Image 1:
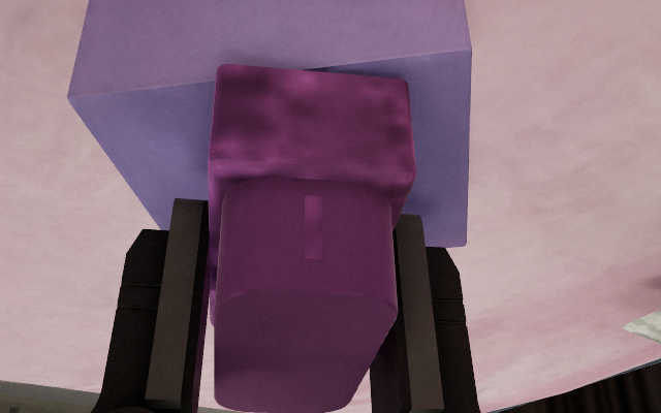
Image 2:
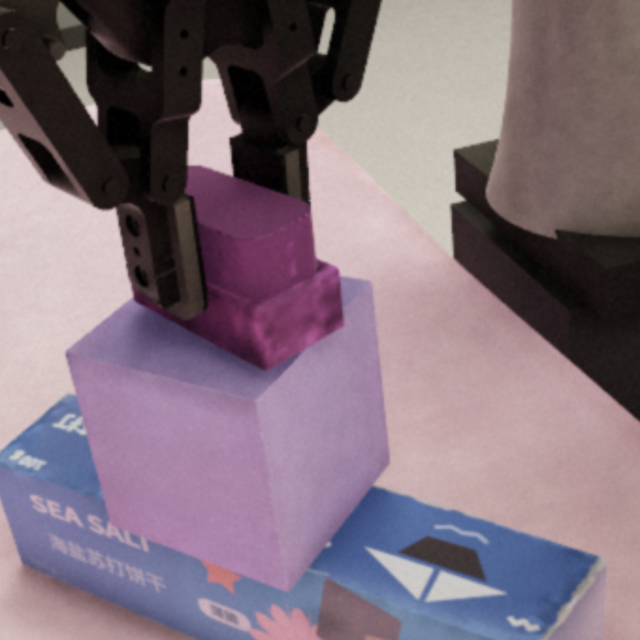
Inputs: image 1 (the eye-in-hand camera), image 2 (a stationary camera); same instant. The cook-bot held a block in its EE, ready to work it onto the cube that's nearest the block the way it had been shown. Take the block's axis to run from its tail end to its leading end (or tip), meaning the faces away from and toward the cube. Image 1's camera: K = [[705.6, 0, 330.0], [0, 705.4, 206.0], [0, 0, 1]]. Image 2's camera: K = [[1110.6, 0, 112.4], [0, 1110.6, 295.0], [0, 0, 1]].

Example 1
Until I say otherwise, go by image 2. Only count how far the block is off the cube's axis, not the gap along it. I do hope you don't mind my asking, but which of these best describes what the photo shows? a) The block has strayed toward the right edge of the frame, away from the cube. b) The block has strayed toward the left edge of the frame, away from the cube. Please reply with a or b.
a
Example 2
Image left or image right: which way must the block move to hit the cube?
Image left
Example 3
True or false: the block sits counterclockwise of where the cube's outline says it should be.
False.
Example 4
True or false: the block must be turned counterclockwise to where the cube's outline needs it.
True
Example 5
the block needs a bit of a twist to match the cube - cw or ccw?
ccw
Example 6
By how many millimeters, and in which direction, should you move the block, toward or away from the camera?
4.8 mm away from the camera
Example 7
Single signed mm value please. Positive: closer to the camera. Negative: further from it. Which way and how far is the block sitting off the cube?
4.8
